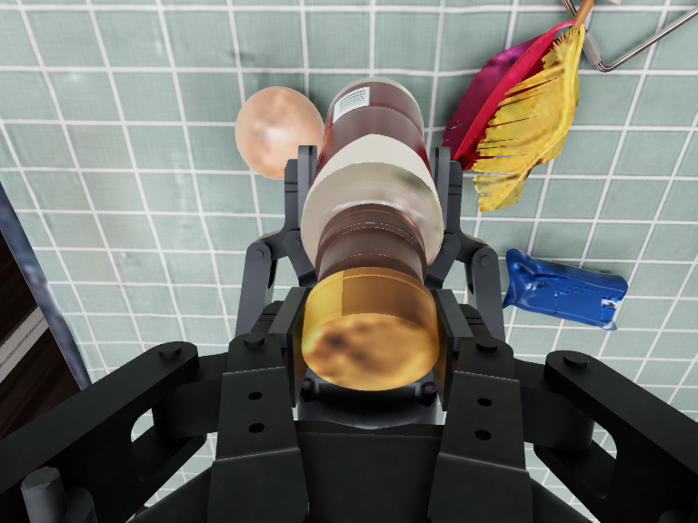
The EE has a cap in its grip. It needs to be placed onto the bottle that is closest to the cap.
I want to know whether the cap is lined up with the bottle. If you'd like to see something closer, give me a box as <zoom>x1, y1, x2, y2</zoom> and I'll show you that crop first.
<zoom>300, 190, 480, 370</zoom>
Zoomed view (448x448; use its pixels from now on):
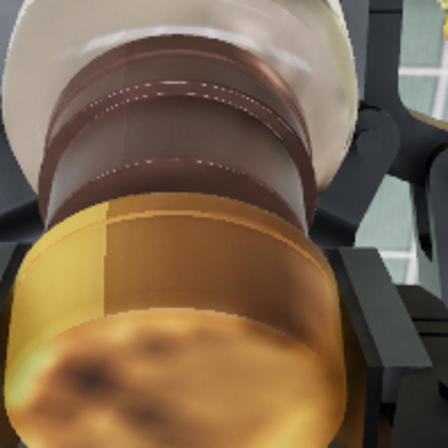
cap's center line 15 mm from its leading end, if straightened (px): (174, 392)
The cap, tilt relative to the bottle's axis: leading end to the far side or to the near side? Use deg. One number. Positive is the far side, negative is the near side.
-10
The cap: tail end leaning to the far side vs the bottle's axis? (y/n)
yes
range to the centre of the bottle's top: 14.8 cm
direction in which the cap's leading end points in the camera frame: [0.04, -0.70, 0.71]
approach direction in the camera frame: [0.04, -0.57, 0.82]
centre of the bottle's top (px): (174, 270)
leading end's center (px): (174, 304)
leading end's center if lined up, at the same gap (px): (174, 302)
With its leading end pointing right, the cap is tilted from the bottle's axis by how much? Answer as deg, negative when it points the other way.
0
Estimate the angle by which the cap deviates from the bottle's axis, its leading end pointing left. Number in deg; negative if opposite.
0
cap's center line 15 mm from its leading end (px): (174, 406)
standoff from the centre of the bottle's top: 6.1 mm
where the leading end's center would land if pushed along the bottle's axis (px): (175, 273)
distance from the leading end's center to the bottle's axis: 0.4 mm
